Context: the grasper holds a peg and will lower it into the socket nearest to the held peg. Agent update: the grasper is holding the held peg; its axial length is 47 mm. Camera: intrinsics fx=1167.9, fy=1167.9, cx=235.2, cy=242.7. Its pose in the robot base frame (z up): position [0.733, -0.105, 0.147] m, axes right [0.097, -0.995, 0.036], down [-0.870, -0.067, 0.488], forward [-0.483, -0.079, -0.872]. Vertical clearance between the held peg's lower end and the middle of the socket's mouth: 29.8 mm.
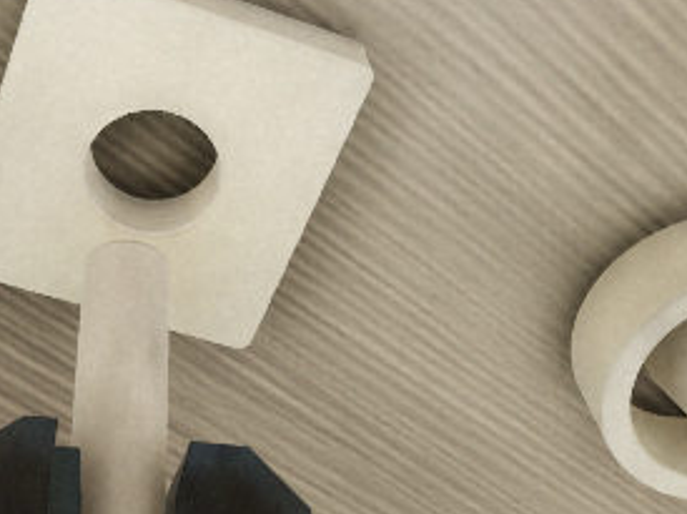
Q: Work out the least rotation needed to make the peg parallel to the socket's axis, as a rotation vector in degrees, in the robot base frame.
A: [-1, 24, 0]
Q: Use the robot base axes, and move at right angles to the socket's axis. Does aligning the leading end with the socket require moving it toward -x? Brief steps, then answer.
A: Move to the right ≈ 2.2 mm, along [-0.01, -1.00, 0.00]
Move away from the viewer ≈ 4.1 mm, along [-1.00, 0.01, 0.00]
x: 2.2 × -0.01 + 4.1 × -1.0 = -4.1 mm
Answer: yes
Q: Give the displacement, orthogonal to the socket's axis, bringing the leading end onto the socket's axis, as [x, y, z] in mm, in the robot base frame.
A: [-4.1, -2.1, 0.0]
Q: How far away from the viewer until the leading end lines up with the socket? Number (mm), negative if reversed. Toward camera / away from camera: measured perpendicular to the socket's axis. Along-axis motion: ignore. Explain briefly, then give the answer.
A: Leading end at (127, 262), socket at (152, 174)
Gap along the axis ≈ 29.8 mm
Pushed straight in, it lands at (137, 144)
Its miss has a component of 29.2 px toward the viewer
Scale that way ≈ 7.08 px/mm
Offset = 29.2 / 7.08 = 4.1 mm
Answer: 4.1
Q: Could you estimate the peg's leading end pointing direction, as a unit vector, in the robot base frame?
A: [0.40, 0.02, -0.92]
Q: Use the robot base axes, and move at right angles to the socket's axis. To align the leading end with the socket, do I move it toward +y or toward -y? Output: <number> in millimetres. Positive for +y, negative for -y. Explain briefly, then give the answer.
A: Move to the right ≈ 2.2 mm, along [-0.01, -1.00, 0.00]
Move away from the viewer ≈ 4.1 mm, along [-1.00, 0.01, 0.00]
y: 2.2 × -1.0 + 4.1 × 0.01 = -2.2 mm
Answer: -2.2
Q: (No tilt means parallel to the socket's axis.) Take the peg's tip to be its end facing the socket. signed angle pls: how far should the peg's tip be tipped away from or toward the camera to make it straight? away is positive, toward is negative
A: +24°
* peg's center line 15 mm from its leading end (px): (121, 386)
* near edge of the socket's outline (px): (157, 111)
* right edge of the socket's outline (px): (220, 180)
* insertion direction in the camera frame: [-0.04, -0.49, 0.87]
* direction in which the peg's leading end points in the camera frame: [-0.02, -0.80, 0.60]
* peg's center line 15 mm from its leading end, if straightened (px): (120, 342)
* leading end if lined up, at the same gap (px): (145, 296)
